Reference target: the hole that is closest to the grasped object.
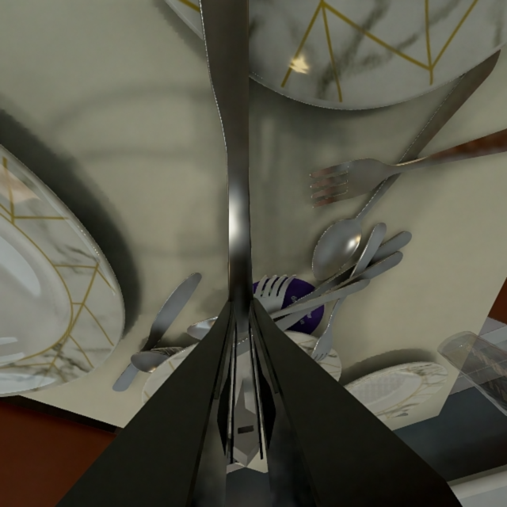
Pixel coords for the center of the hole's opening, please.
(245, 429)
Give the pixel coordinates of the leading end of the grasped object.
(242, 330)
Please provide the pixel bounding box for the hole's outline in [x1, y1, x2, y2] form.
[237, 424, 254, 434]
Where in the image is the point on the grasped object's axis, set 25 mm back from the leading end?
(240, 300)
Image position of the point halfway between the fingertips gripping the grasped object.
(241, 306)
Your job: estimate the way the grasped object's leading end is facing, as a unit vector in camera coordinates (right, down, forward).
[0.00, 0.94, 0.35]
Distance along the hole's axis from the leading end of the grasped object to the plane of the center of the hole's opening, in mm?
Unclear from nearly end-on: roughly 145 to 171 mm. A look from the side would help.
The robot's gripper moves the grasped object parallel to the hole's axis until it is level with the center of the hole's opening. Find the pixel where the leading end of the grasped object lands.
(240, 422)
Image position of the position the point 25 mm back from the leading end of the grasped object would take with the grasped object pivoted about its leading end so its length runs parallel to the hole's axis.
(242, 303)
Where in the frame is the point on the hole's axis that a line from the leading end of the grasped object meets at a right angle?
(251, 338)
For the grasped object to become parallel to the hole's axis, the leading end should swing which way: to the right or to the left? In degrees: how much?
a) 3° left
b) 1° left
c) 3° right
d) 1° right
a
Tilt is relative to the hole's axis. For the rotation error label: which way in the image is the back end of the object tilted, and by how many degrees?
Left, 3°
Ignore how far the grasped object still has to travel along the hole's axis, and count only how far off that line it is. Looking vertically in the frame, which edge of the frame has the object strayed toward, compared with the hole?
The top edge
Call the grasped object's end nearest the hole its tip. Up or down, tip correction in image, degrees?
Up 5°
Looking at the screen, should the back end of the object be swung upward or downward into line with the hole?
downward
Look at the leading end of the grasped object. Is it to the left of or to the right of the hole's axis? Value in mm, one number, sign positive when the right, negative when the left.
-6
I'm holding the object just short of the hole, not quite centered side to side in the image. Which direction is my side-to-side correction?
Rightward.
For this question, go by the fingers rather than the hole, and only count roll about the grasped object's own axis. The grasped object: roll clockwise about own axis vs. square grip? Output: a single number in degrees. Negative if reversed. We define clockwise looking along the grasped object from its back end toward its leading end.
-2
